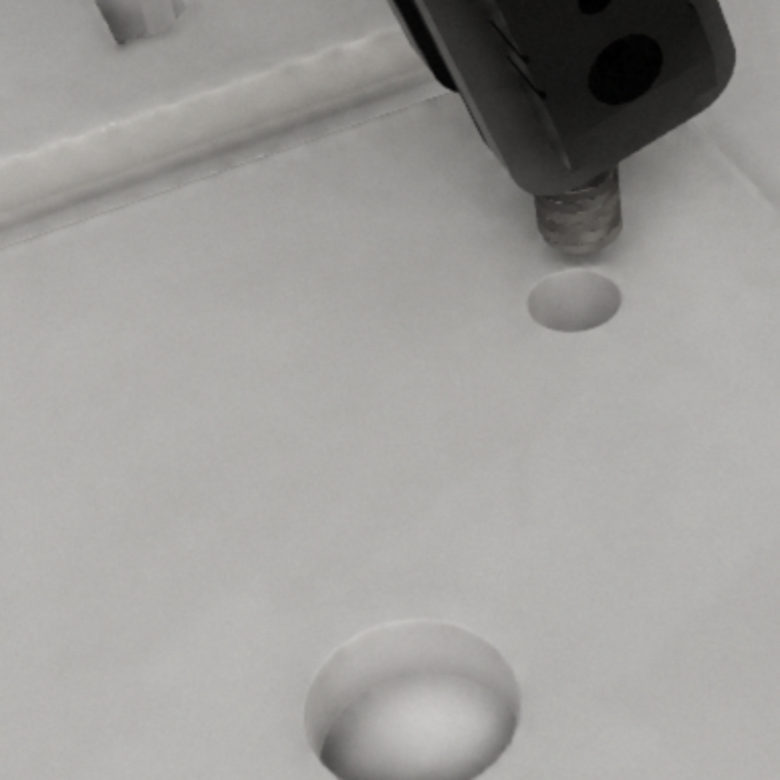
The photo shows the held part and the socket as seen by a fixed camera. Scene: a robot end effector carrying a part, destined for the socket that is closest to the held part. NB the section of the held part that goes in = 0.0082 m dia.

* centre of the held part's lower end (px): (579, 226)
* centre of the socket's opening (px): (573, 299)
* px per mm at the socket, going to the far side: 6.8
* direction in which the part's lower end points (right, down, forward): [0.18, 0.75, 0.64]
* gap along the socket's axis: 4 mm
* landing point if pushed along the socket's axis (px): (583, 260)
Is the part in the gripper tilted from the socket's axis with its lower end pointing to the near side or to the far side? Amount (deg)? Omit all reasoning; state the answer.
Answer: 0 deg
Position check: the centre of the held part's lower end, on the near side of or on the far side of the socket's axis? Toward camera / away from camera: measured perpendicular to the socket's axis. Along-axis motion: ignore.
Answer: far side
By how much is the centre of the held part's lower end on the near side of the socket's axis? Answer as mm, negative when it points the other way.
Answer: -6
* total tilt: 0 deg
